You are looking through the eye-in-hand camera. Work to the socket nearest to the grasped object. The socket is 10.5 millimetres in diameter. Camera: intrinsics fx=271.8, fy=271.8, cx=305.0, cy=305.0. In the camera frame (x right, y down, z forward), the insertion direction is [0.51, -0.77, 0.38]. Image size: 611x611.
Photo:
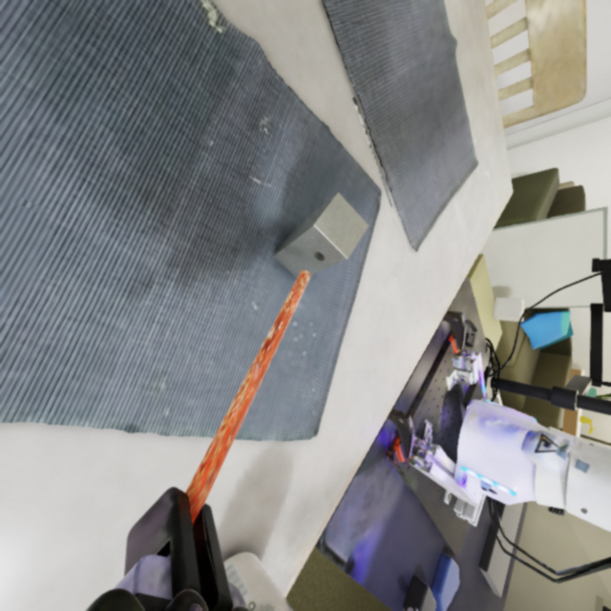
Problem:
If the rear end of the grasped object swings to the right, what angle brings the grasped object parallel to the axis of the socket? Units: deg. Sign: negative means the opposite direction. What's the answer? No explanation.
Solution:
-6
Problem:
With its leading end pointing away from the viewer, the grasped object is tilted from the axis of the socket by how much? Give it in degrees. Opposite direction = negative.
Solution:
23
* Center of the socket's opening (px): [319, 256]
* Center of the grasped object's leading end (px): [305, 274]
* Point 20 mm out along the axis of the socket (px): [306, 274]
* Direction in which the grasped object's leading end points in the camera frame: [0.28, -0.65, 0.70]
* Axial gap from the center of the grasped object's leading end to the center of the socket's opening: 22.6 mm
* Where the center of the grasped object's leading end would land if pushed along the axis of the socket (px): [319, 254]
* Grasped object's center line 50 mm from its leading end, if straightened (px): [269, 326]
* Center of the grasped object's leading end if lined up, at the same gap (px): [304, 276]
